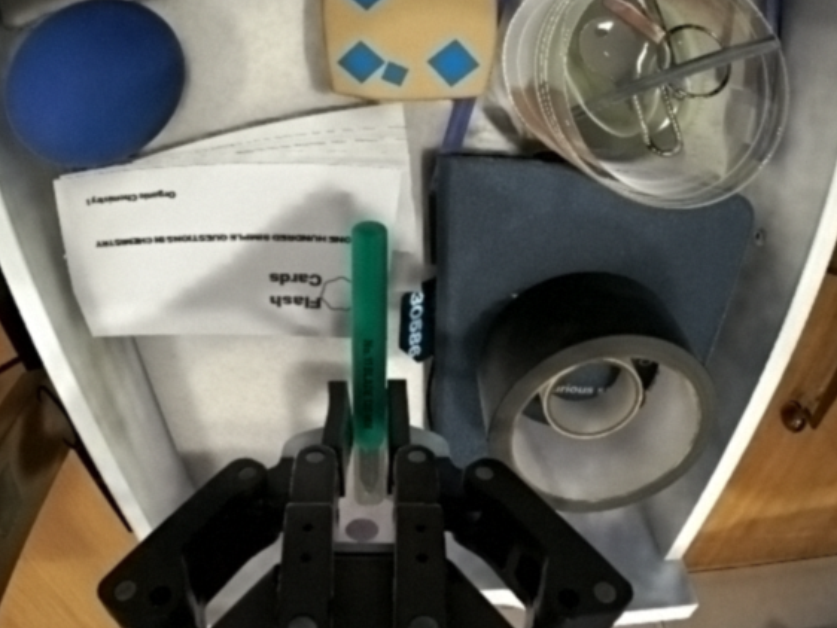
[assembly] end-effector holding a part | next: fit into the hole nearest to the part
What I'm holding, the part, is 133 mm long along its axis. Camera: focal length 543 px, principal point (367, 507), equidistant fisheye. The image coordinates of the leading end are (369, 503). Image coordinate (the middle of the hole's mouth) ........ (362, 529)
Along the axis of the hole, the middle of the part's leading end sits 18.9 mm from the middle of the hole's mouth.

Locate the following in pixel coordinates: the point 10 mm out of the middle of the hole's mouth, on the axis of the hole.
(361, 516)

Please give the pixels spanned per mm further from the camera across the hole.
1.7

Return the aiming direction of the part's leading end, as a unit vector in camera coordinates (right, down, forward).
[0.00, 0.55, 0.84]

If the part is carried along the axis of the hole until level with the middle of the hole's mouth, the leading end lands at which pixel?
(369, 529)

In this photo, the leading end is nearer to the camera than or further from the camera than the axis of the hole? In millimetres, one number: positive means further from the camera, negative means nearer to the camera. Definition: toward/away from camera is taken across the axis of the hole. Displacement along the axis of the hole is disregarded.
0

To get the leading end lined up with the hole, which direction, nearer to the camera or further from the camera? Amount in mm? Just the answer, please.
0 mm

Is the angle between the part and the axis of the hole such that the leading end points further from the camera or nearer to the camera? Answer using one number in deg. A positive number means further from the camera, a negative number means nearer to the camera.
8

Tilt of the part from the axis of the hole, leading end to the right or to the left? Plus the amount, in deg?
0°

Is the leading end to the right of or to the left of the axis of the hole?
Right
